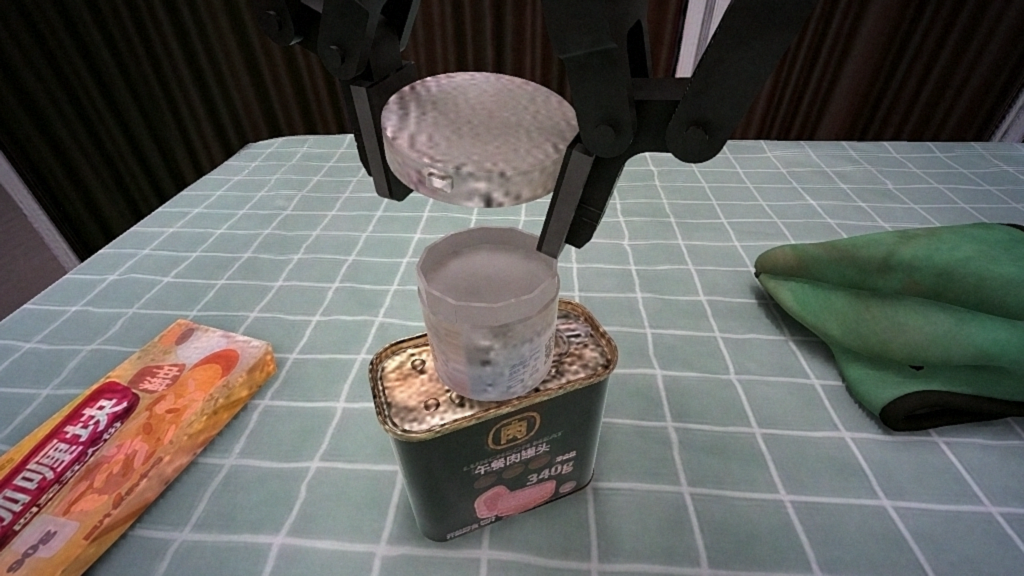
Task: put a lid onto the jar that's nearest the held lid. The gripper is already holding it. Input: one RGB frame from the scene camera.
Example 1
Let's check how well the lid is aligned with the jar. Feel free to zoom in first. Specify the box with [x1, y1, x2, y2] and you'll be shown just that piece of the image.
[320, 40, 680, 400]
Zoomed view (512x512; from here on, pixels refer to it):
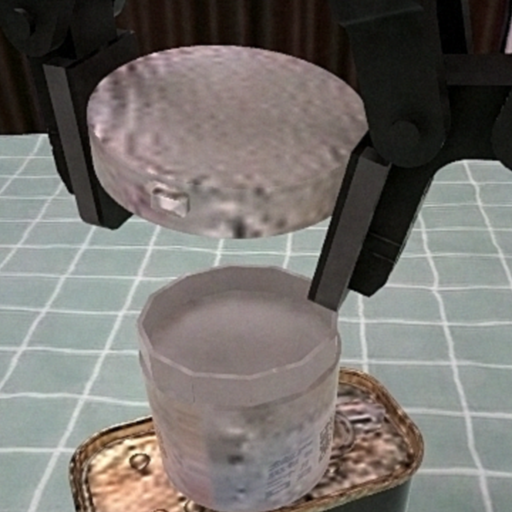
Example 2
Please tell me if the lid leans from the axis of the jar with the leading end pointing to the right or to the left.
left
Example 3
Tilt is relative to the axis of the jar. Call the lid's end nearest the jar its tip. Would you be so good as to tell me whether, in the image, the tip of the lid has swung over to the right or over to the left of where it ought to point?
It has swung 4° over to the left.
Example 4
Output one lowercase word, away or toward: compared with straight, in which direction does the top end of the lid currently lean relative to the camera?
toward
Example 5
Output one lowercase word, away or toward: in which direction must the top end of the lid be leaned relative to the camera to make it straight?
away
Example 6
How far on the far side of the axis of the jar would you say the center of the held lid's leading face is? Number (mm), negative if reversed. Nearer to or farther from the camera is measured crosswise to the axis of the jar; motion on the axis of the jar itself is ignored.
0.6
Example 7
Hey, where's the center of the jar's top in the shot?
(238, 314)
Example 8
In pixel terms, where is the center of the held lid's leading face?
(229, 156)
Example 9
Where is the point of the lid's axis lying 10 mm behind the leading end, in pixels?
(231, 110)
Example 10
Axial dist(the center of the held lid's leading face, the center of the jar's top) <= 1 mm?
no
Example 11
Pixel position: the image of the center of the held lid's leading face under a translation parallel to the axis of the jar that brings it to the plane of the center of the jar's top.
(239, 313)
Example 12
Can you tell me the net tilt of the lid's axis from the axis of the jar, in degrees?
11
